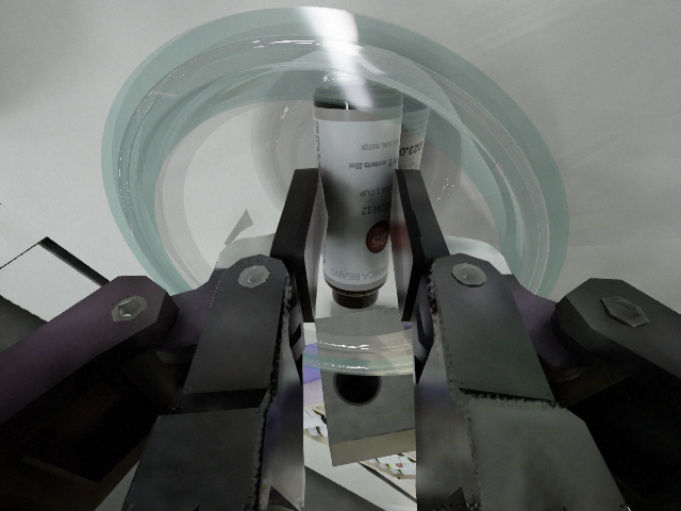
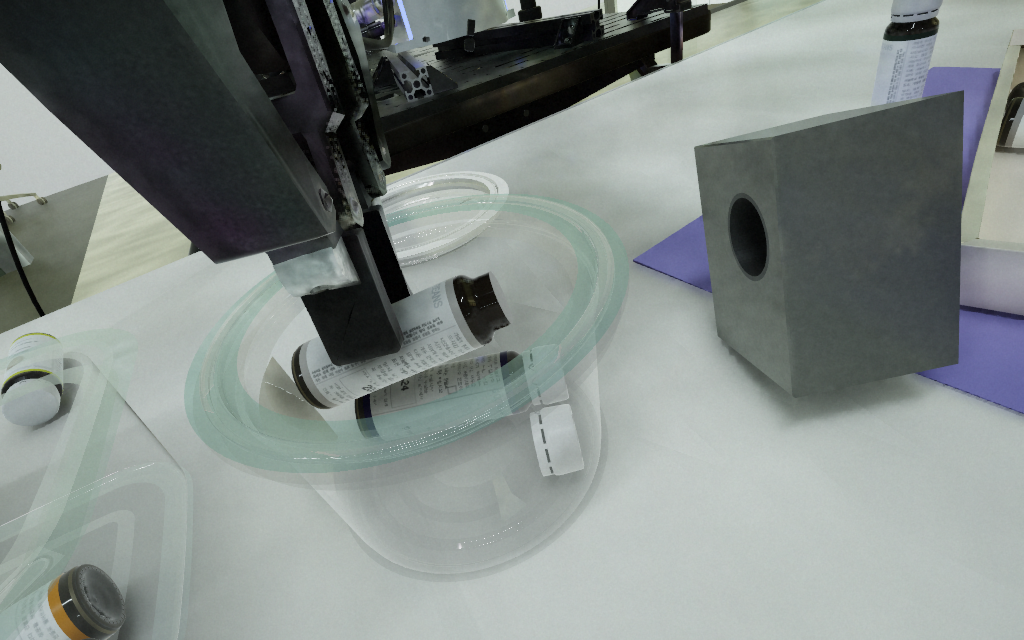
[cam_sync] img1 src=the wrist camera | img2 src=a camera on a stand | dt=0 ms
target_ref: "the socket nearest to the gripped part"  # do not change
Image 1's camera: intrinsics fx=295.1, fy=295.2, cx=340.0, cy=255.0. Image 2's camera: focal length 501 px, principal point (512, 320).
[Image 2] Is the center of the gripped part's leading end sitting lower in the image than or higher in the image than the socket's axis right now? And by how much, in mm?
0.8 mm lower
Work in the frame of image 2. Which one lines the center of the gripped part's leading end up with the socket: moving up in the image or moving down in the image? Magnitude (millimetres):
0.8 mm up
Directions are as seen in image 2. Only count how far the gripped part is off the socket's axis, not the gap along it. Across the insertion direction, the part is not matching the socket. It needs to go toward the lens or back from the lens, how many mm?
Back from the lens, 2.0 mm.
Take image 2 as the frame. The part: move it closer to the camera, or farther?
Farther
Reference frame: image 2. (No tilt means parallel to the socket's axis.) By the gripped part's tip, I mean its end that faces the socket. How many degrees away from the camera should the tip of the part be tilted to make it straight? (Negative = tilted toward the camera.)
4°
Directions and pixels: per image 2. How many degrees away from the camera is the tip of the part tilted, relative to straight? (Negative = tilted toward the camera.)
-4°
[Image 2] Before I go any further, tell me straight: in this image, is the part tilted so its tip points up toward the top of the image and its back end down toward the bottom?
Yes
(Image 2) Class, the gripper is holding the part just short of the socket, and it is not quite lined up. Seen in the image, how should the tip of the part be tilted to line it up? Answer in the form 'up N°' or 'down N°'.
down 10°
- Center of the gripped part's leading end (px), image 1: (355, 293)
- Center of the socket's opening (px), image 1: (357, 380)
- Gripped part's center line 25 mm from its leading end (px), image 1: (355, 236)
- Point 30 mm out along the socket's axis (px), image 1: (358, 354)
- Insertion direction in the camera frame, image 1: [0.02, 0.72, 0.69]
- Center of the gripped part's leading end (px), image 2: (501, 297)
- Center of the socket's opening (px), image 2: (747, 237)
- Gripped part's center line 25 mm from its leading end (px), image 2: (431, 327)
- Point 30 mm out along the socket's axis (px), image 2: (651, 259)
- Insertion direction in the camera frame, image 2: [0.97, -0.22, -0.06]
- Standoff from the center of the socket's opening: 79.0 mm
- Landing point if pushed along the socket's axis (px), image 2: (750, 239)
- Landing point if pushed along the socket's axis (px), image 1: (353, 380)
